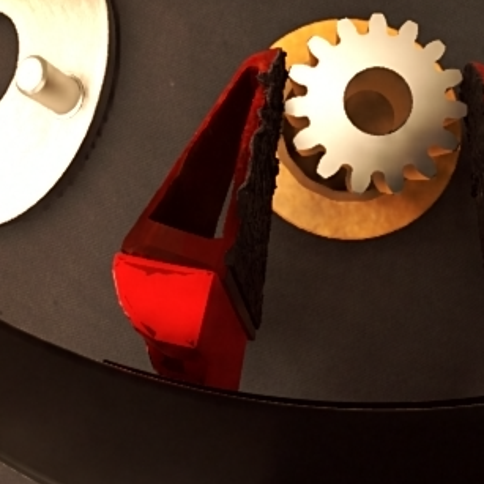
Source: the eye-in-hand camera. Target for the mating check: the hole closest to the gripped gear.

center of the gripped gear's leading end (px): [367, 116]
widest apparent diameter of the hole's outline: 139 px
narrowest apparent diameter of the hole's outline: 133 px
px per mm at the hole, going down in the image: 3.1
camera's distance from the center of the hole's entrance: 13.4 cm
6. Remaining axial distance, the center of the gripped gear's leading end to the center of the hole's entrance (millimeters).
Hard to tell from nearly end-on: roughly 3 to 18 mm. A look from the side would help.
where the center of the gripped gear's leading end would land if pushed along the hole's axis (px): [361, 127]
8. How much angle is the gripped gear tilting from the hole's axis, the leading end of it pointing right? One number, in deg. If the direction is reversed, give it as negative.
3
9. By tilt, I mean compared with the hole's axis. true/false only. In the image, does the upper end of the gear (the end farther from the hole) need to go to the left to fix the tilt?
false
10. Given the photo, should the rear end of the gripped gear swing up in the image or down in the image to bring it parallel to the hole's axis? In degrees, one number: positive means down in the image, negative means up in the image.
-6
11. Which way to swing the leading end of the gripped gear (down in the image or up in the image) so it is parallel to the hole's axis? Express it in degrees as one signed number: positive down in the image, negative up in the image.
6
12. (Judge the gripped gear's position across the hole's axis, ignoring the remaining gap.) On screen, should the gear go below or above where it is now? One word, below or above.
above
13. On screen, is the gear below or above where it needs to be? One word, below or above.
below
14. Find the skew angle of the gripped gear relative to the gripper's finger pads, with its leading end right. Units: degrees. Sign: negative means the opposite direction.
-2
